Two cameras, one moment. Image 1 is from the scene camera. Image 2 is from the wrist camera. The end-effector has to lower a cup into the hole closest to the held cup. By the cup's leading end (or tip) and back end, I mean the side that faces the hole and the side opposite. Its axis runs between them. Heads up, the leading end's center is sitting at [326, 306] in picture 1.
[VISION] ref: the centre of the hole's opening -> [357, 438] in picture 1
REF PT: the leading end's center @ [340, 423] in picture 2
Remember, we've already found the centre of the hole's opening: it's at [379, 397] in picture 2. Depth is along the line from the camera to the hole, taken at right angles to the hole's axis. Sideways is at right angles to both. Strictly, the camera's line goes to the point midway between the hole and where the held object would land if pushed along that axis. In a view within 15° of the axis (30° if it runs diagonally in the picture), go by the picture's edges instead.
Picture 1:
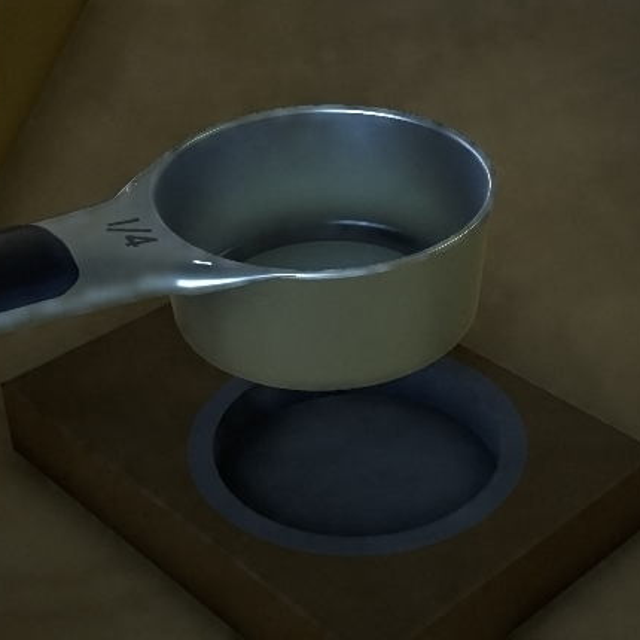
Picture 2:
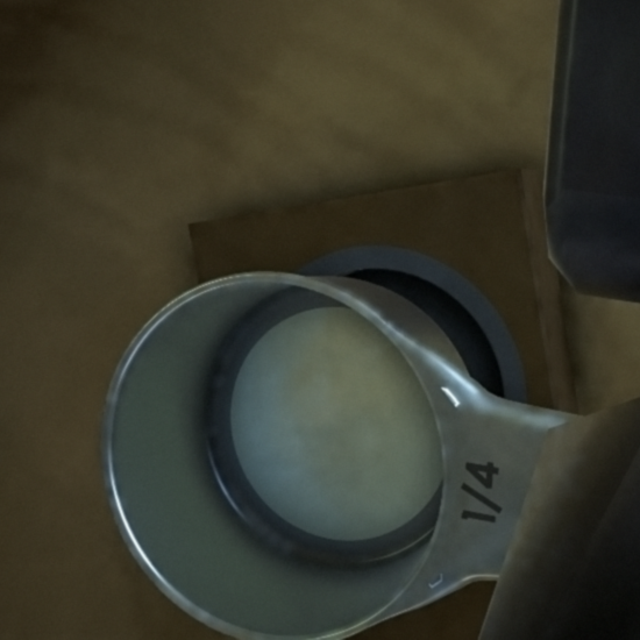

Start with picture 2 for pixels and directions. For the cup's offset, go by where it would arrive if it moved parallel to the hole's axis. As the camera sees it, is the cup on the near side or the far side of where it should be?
the near side
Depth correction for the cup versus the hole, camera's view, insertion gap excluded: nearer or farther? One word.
farther
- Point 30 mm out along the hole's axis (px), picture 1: [354, 311]
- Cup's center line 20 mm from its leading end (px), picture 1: [322, 208]
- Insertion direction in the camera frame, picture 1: [0.02, 0.83, 0.55]
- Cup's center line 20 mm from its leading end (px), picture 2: [286, 453]
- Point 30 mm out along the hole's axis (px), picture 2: [315, 431]
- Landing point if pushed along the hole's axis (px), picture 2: [414, 383]
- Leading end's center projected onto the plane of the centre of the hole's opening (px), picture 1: [332, 463]
